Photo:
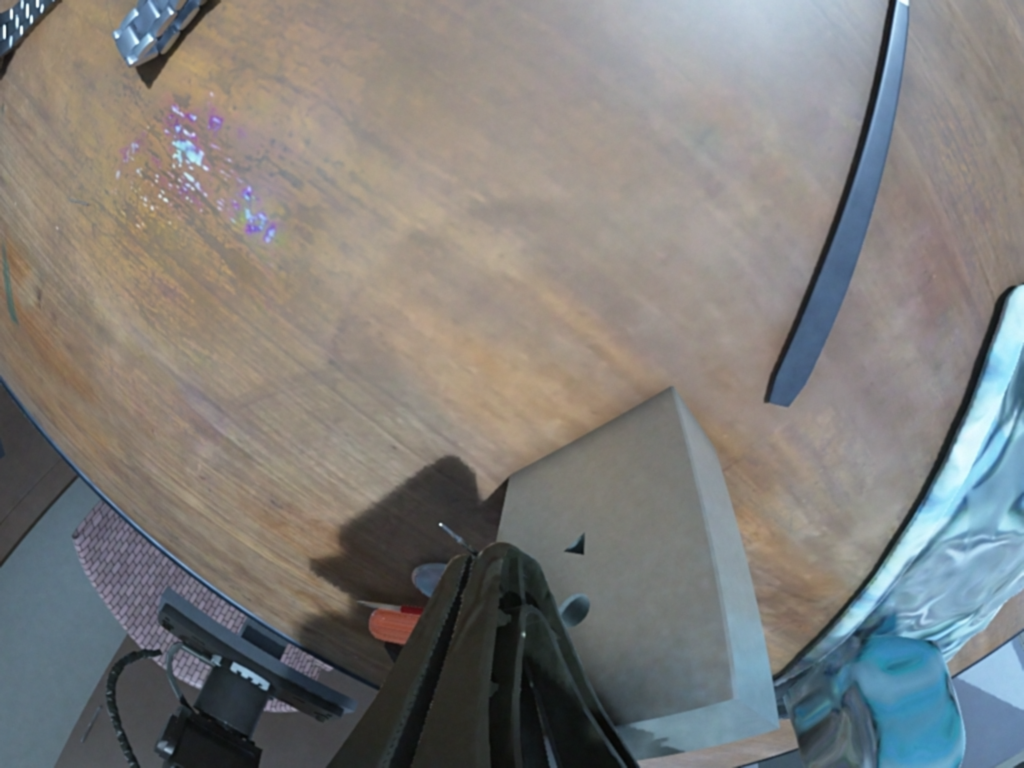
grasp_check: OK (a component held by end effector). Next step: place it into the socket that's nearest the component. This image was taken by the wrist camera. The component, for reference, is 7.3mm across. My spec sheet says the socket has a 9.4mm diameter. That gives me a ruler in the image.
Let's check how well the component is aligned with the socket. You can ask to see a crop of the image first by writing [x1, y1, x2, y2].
[350, 450, 640, 740]
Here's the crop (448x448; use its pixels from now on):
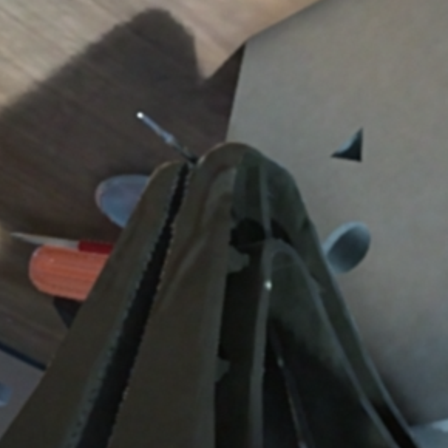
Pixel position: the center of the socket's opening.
(345, 247)
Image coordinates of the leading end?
(256, 208)
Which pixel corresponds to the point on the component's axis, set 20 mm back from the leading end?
(158, 130)
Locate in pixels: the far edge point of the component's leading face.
(242, 197)
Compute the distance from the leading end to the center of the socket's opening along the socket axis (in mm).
21.8 mm
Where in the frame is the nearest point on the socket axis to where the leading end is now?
(256, 179)
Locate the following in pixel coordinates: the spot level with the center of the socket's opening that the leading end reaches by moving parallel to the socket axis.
(349, 275)
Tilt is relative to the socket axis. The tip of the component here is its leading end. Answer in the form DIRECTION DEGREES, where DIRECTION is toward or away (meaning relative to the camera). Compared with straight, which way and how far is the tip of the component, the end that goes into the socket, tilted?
away 6
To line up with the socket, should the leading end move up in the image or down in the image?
Up
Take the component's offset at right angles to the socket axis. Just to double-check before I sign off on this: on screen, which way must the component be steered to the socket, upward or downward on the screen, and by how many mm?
Upward, 3.1 mm
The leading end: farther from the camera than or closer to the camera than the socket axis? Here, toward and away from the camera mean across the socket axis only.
Closer
